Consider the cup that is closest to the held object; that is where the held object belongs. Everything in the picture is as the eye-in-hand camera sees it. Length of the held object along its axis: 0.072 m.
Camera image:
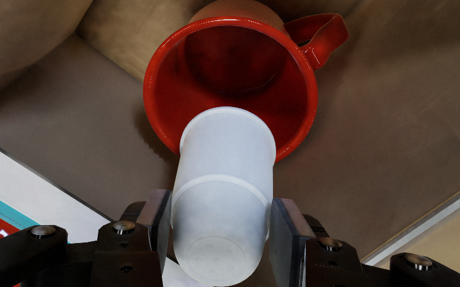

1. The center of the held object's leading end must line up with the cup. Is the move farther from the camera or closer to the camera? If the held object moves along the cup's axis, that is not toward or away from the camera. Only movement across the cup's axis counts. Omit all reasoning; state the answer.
closer

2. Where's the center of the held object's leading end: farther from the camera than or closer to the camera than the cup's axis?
farther

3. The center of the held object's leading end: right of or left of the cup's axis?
right

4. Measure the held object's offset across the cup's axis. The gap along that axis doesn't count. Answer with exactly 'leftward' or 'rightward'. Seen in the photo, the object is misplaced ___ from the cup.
rightward

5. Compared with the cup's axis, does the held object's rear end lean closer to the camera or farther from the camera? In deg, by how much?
4° closer

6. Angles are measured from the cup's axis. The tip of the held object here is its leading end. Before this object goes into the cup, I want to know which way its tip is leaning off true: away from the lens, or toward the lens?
Away from the lens

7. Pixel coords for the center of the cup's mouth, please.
(227, 102)

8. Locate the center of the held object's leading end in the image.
(227, 148)

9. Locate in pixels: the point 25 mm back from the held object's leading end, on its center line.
(224, 177)

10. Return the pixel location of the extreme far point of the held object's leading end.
(221, 187)

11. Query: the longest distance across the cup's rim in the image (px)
160

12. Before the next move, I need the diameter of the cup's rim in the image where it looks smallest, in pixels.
141

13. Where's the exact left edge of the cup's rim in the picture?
(149, 91)

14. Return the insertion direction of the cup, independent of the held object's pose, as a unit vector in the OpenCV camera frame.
[0.14, -0.43, 0.89]

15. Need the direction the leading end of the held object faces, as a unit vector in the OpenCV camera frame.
[0.13, -0.37, 0.92]

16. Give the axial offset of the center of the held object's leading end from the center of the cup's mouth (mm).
22.6

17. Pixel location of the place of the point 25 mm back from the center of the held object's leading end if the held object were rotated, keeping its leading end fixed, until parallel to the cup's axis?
(223, 180)

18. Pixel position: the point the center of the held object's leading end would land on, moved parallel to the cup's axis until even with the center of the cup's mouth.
(230, 124)

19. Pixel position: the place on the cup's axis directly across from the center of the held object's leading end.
(224, 124)
